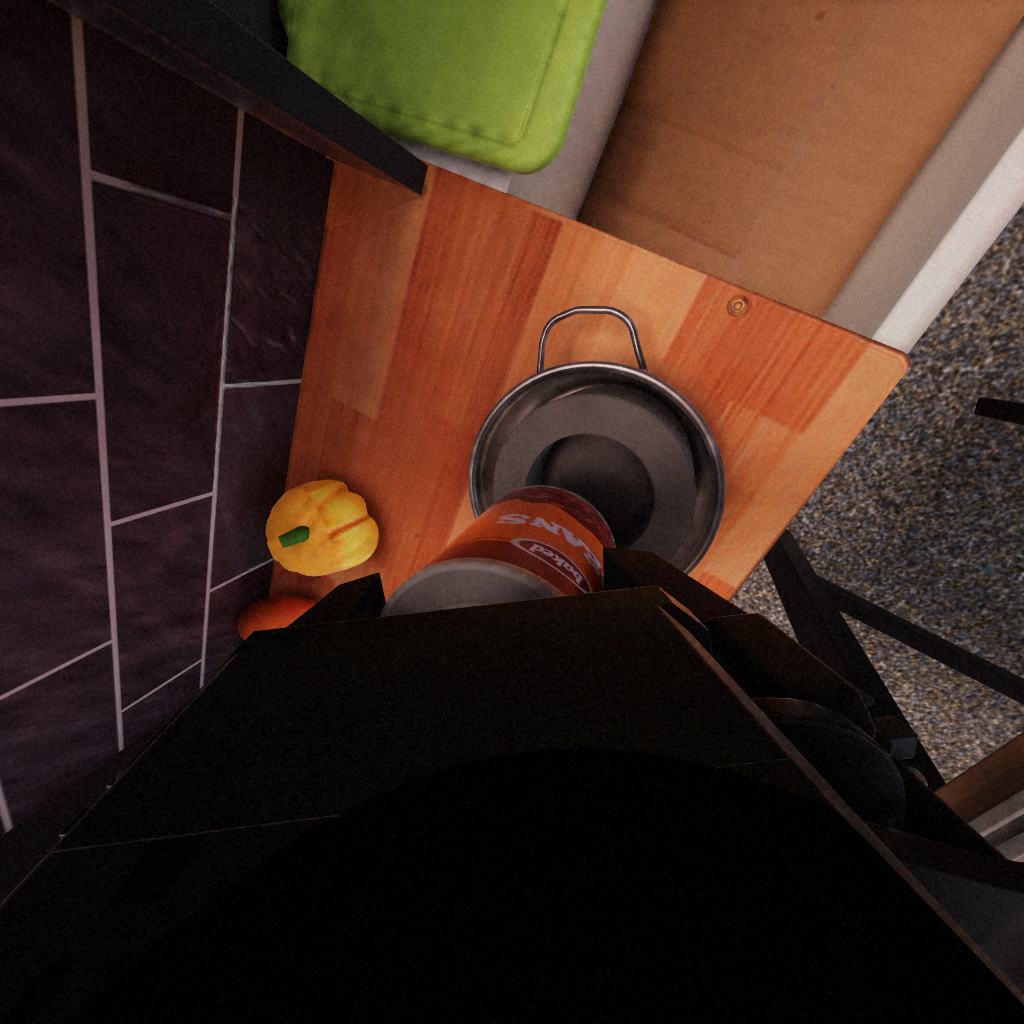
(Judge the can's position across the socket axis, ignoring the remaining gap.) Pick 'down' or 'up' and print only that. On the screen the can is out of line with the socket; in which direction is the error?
down
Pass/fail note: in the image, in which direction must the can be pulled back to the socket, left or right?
Right
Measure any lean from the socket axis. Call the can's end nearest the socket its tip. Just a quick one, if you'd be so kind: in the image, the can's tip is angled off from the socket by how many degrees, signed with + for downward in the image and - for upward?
+4°
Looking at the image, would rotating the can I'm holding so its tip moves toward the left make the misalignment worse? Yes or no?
Yes
